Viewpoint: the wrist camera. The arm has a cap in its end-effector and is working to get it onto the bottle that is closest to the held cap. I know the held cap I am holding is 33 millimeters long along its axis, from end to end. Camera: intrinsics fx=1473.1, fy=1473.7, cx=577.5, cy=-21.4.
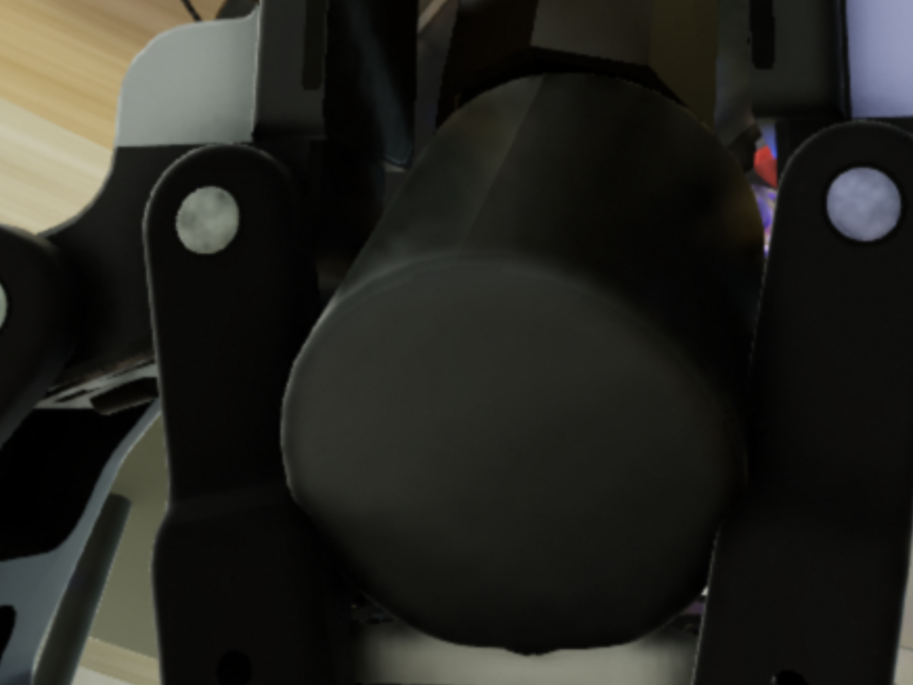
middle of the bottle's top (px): (568,146)
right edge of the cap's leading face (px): (764,266)
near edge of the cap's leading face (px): (613,69)
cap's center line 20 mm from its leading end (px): (540,366)
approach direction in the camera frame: [0.10, -0.68, 0.73]
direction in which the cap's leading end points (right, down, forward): [0.16, -0.32, 0.93]
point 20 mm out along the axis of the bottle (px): (542,341)
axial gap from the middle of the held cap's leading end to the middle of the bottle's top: 0.76 cm
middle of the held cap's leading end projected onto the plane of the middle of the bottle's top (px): (592,165)

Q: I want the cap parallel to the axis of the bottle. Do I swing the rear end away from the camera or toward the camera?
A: away

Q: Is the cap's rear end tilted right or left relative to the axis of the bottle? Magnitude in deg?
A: 6° left

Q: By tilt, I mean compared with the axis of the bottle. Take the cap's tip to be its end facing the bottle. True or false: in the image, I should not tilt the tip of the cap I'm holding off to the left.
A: False

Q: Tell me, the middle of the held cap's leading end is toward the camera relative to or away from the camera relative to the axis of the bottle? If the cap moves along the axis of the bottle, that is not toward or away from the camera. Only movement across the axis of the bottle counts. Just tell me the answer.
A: away

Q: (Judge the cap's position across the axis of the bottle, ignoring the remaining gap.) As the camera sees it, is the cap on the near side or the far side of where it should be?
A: the far side
